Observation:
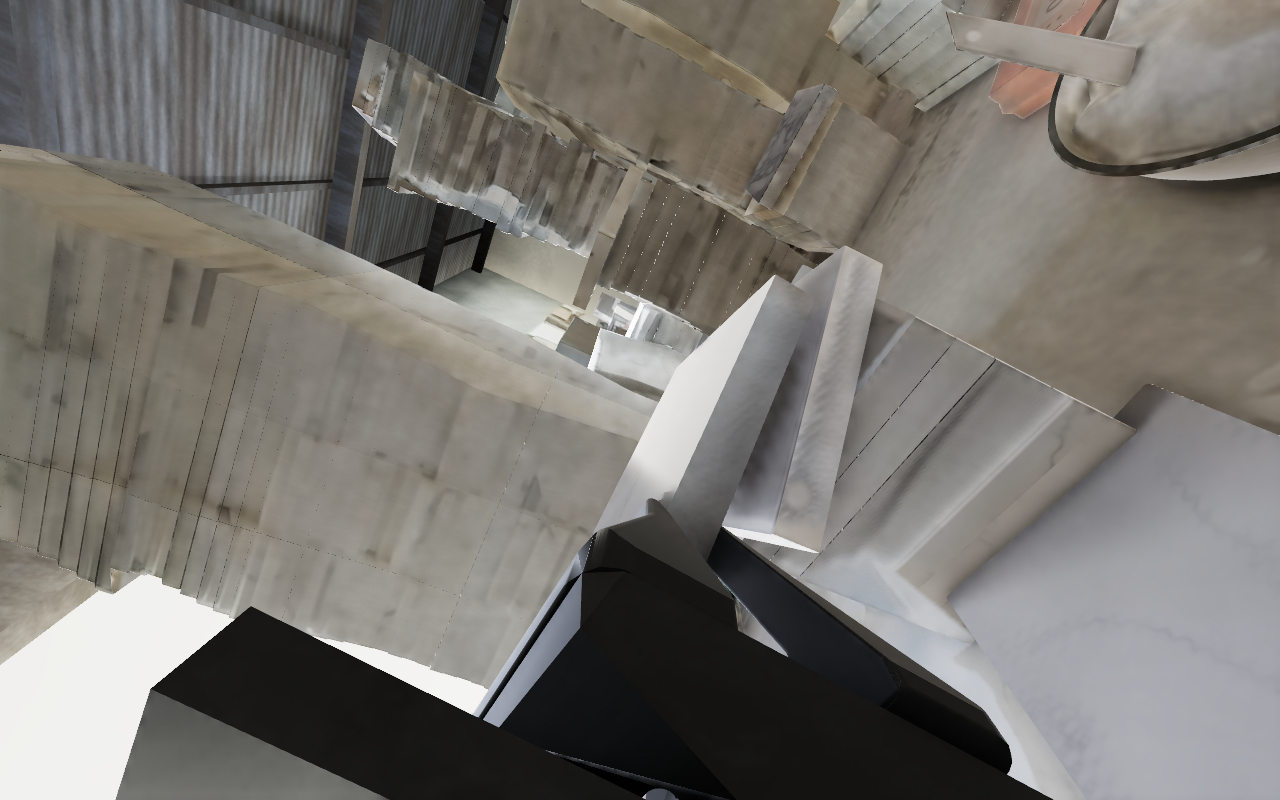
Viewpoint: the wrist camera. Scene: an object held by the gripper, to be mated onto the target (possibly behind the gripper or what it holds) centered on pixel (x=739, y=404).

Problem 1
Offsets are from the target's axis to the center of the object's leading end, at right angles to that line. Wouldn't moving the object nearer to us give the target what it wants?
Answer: No

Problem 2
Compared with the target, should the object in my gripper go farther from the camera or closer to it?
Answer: It should go farther from the camera.

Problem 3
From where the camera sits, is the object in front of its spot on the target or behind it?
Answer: in front

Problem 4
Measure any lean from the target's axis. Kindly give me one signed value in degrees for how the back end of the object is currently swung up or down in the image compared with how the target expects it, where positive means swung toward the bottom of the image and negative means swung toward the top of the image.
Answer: -6.6°

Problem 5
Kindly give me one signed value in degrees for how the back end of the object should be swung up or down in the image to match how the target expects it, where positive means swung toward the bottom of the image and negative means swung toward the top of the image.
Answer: +6.6°

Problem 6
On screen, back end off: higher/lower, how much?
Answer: Higher, 6.6°

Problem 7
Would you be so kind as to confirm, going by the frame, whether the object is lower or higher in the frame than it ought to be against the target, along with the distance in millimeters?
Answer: Lower, 24.3 mm

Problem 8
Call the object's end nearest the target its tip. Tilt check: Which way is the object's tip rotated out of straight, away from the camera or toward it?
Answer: The tip is rotated 3.5° toward the camera.

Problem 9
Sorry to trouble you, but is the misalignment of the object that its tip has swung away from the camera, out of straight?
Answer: No

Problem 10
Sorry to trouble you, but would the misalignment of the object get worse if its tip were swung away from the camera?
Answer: No
